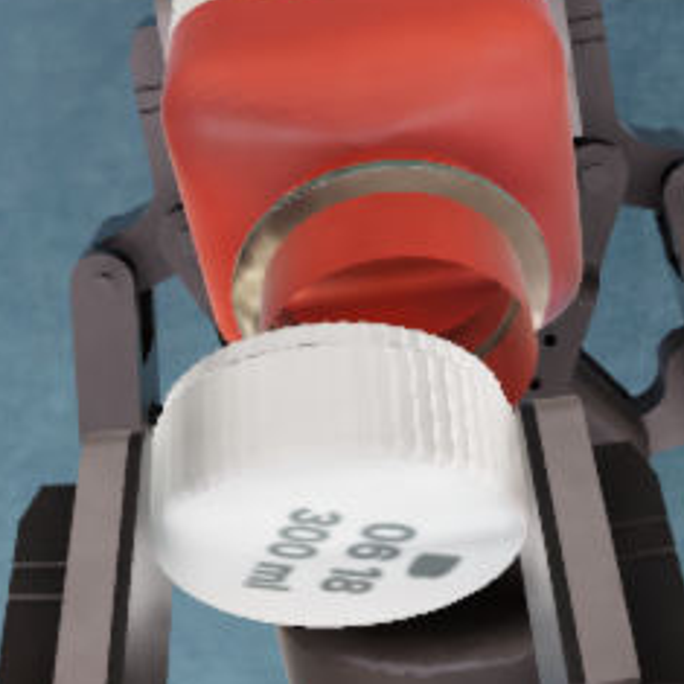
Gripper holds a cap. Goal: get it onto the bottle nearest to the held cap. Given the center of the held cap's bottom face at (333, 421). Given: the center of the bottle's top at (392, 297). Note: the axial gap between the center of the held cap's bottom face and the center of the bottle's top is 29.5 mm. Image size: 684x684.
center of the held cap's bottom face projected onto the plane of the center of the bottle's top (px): (325, 259)
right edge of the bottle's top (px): (553, 283)
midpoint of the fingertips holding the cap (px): (339, 504)
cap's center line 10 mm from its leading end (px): (338, 497)
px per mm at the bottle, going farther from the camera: 5.7
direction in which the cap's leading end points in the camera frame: [-0.04, -0.66, 0.75]
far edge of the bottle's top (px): (399, 411)
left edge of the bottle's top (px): (231, 309)
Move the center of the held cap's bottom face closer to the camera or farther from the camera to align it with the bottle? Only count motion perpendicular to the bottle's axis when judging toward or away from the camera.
farther
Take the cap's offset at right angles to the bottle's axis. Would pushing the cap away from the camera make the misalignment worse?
No
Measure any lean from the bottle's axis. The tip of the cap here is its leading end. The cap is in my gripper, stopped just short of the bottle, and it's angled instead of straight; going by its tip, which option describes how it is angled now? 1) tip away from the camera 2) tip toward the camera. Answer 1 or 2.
2
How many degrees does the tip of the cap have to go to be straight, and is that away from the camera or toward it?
12°, away from the camera
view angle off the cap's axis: 58°
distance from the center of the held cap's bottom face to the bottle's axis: 11.2 mm
